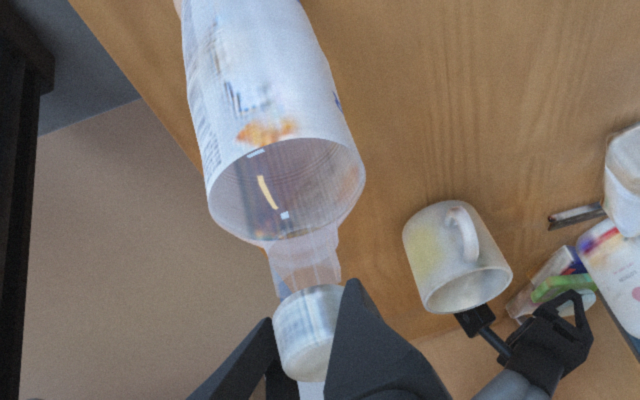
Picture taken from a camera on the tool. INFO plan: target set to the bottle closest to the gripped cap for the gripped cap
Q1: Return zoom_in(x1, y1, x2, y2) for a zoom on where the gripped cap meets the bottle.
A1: zoom_in(280, 220, 460, 400)
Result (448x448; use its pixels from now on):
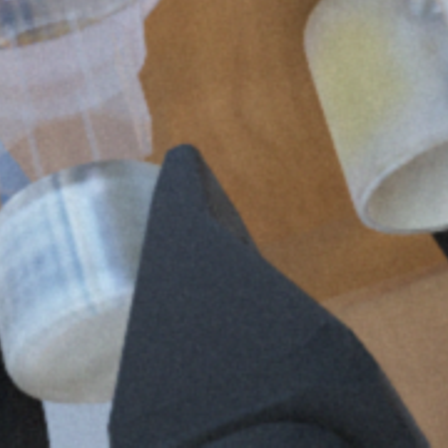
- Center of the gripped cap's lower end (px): [88, 219]
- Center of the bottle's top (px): [70, 156]
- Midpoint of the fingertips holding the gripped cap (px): [93, 228]
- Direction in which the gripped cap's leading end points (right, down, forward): [-0.23, -0.70, 0.67]
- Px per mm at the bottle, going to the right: 7.5
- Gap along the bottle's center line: 8.7 mm
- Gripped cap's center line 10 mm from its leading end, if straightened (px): [107, 289]
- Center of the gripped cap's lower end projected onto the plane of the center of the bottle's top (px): [73, 161]
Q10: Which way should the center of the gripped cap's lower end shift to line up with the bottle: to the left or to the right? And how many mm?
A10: Left, 0.2 mm
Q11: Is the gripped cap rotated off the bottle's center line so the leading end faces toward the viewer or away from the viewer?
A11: Away
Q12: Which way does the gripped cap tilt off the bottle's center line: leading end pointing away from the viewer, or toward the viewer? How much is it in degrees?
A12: Away, 7°
